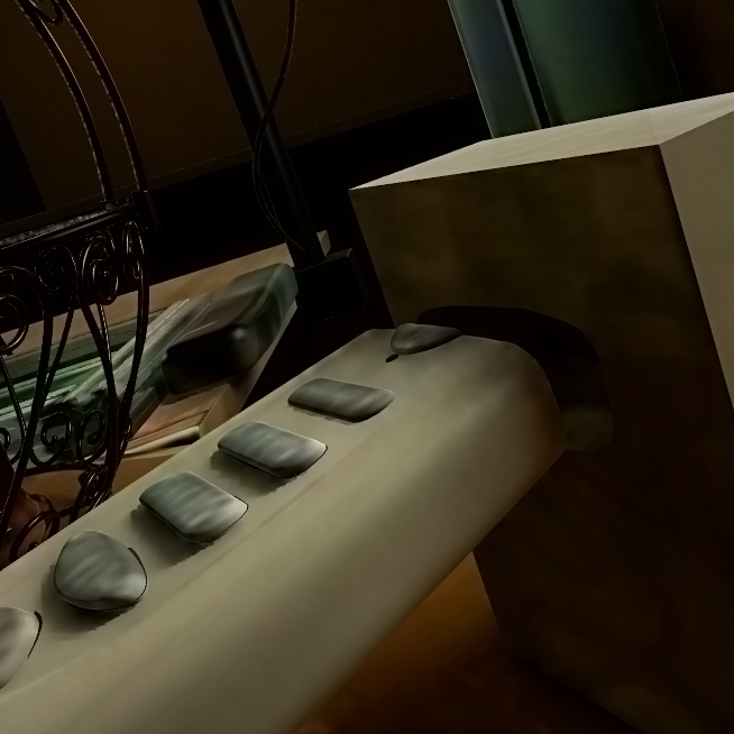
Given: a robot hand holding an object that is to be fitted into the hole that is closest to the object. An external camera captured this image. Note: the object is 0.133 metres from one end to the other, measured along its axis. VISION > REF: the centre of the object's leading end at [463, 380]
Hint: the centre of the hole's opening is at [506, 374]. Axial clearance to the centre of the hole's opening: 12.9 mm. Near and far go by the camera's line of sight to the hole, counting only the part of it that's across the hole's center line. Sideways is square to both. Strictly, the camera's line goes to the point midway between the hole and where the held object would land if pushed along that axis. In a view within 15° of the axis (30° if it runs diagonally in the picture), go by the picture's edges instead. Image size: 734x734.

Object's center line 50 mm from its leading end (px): [151, 638]
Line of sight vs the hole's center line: 61°
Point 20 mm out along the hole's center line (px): [410, 433]
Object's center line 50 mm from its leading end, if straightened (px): [121, 584]
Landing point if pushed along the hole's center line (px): [526, 343]
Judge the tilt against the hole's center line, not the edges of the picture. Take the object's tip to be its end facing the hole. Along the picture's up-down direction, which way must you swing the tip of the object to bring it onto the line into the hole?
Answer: Downward
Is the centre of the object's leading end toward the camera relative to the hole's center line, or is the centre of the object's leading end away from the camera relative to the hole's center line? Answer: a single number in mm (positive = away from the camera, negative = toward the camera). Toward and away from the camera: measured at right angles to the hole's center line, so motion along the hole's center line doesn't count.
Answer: -10.6
